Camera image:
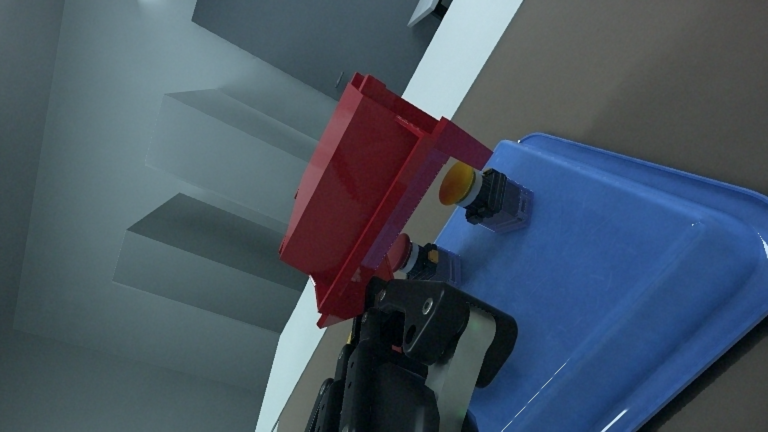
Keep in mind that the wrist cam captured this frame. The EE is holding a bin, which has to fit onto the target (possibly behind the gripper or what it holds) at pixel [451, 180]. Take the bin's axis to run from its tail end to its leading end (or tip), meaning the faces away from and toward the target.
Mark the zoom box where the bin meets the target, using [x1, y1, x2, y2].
[220, 90, 540, 410]
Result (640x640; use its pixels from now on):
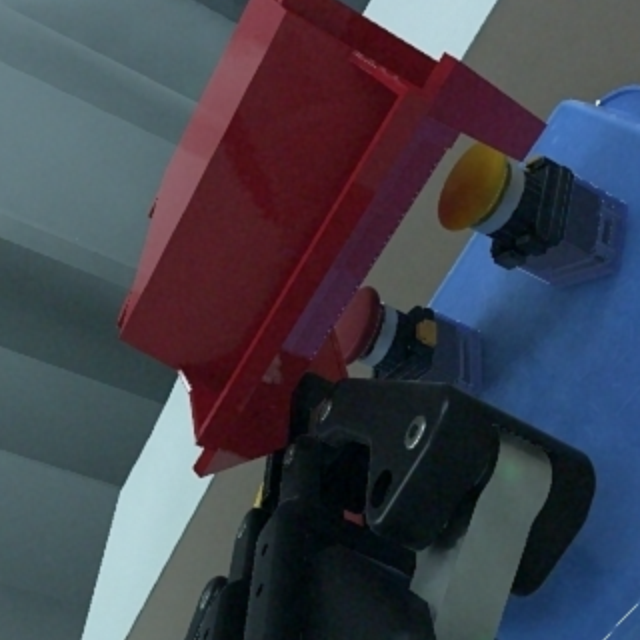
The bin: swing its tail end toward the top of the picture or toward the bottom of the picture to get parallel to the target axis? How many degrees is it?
Down, 0.9°
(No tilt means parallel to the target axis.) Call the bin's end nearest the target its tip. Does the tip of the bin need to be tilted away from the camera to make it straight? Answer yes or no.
no
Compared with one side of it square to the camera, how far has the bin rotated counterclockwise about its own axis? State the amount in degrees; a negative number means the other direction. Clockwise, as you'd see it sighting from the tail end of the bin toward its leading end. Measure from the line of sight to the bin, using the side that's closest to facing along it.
-12.4
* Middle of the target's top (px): (462, 180)
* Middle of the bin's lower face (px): (381, 206)
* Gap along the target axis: 25 mm
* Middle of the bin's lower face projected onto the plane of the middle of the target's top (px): (433, 232)
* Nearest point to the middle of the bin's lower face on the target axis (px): (410, 153)
